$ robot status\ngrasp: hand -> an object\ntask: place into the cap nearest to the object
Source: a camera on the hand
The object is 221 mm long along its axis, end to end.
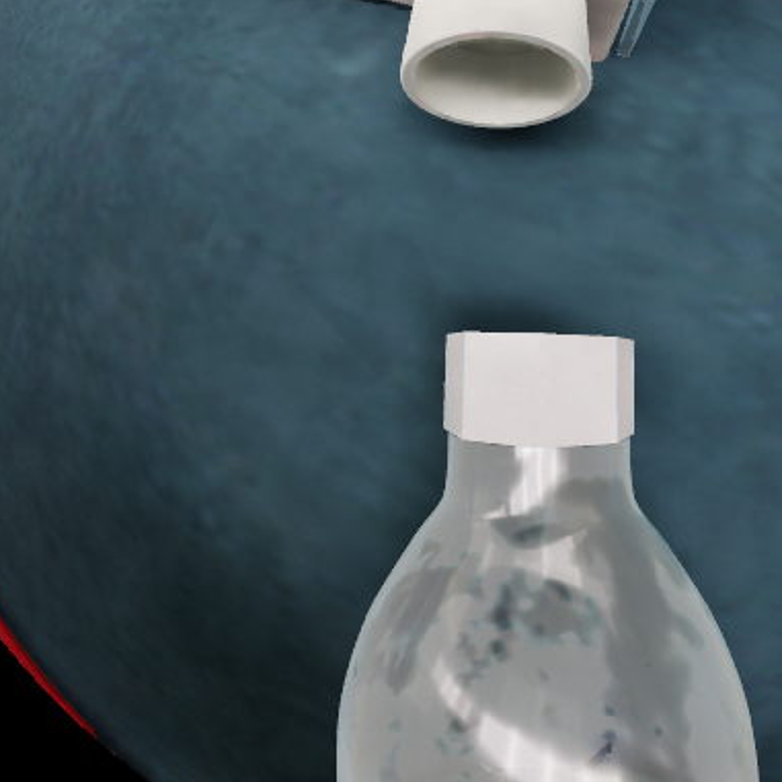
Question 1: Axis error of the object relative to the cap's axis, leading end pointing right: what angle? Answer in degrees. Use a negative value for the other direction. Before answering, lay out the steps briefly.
Leading end at (540, 338)
50 mm back along its center line: (541, 653)
If it were straight, that would be at (561, 653)
The difference has a component of 19.8 px left
At about 6.86 px/mm, that's 19.8 / 6.86 = 2.9 mm
Its tail end leans asin(2.9 / 50) = 3° that way, so its leading end points right
So: 3

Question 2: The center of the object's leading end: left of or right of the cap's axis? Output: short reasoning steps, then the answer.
Leading end at (540, 338), cap at (495, 86)
Gap along the axis ≈ 40.5 mm
Pushed straight in, it lands at (536, 87)
Its miss has a component of 40.5 px right
Scale that way ≈ 6.0 px/mm
Offset = 40.5 / 6.0 = 6.8 mm
So: Right
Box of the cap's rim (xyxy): [412, 38, 579, 123]
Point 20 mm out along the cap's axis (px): (492, 202)
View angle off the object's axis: 87°
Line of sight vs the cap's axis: 60°
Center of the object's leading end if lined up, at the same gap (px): (493, 339)
